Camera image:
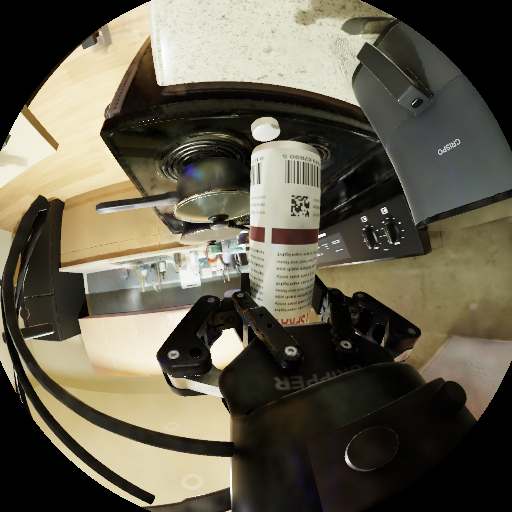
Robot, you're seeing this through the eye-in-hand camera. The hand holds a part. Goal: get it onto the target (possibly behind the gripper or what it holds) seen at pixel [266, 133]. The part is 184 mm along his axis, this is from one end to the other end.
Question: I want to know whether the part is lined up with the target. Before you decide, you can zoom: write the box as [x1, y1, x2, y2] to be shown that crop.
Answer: [190, 60, 440, 310]
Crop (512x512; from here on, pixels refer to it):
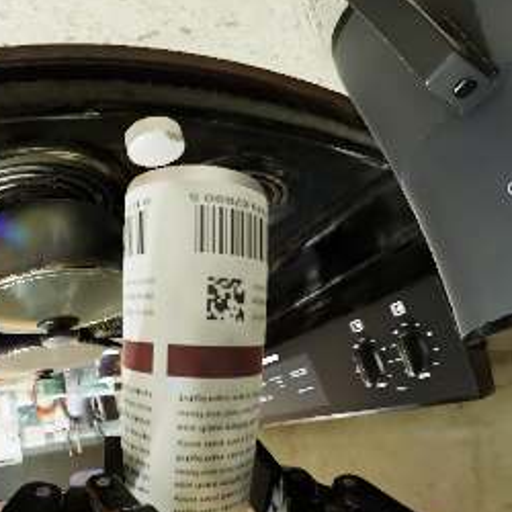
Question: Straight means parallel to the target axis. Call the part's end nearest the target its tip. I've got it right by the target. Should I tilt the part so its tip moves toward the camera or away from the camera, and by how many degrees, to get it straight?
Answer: Tip away from the camera, 15°
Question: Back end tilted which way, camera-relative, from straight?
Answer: Away from the camera.
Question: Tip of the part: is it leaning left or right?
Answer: Right.
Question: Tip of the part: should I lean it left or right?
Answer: Left.
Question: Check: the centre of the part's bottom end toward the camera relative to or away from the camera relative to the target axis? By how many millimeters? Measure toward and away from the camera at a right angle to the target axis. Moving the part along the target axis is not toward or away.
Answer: 13.5 mm toward
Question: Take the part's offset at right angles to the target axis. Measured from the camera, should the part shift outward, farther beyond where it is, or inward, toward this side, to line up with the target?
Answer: Outward
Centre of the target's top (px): [157, 150]
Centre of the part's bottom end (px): [196, 187]
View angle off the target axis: 50°
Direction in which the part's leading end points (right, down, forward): [0.02, -0.97, -0.23]
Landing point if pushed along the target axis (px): [176, 125]
